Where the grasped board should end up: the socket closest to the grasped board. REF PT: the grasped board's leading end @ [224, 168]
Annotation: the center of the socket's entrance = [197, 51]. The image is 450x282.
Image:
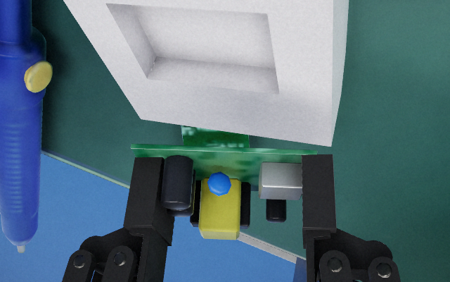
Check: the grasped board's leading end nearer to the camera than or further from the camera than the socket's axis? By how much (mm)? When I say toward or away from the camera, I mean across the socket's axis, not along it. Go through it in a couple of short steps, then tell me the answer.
Leading end at [224, 168], socket at [197, 51]
Gap along the axis ≈ 33.7 mm
Pushed straight in, it lands at [252, 76]
Its miss has a component of 5.7 px further from the camera
Scale that way ≈ 1.8 px/mm
Offset = 5.7 / 1.8 = 3.2 mm
Final answer: 3.2 mm further
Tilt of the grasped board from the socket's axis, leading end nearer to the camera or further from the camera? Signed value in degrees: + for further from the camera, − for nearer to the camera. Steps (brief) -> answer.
Leading end at [224, 168]
10 mm back along its center line: [223, 202]
If it were straight, that would be at [215, 200]
The difference has a component of 0.5 px further from the camera
At about 1.15 px/mm, that's 0.5 / 1.15 = 0.4 mm
Its back end leans asin(0.4 / 10) = 2° that way, so its leading end points nearer to the camera
Final answer: -2
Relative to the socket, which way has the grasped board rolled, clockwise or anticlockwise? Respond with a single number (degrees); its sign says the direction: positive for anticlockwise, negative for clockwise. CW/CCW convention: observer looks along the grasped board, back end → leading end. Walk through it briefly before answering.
Across its leading end, its midline runs from [143, 165] to [307, 171]
Matched to the socket, that would run from [147, 170] to [307, 166]
So it's rolled about 11° clockwise
Final answer: -11
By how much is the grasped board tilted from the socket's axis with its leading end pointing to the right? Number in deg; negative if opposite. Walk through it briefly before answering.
Leading end at [224, 168]
10 mm back along its center line: [223, 202]
If it were straight, that would be at [215, 200]
The difference has a component of 8.1 px to the right
At about 3.51 px/mm, that's 8.1 / 3.51 = 2.3 mm
Its back end leans asin(2.3 / 10) = 13° that way, so its leading end points to the left
Final answer: -13
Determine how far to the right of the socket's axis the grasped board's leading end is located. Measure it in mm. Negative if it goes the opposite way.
19.0
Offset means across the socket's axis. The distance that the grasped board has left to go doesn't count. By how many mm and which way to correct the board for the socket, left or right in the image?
19.0 mm left
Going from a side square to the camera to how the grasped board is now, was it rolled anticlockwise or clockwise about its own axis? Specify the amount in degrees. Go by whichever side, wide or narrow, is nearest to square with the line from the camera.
2 deg anticlockwise
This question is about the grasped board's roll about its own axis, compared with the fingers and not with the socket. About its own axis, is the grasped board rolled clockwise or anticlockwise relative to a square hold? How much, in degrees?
9 deg clockwise
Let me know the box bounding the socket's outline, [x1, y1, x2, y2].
[105, 3, 279, 94]
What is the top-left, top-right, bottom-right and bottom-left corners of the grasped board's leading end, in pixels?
[130, 143], [317, 149], [298, 188], [153, 183]
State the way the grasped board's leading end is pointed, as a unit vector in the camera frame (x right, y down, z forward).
[0.04, -0.93, 0.37]
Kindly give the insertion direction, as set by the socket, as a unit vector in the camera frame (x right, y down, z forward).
[0.26, -0.86, 0.43]
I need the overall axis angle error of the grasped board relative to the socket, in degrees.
14
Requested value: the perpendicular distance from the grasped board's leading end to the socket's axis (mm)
19.3
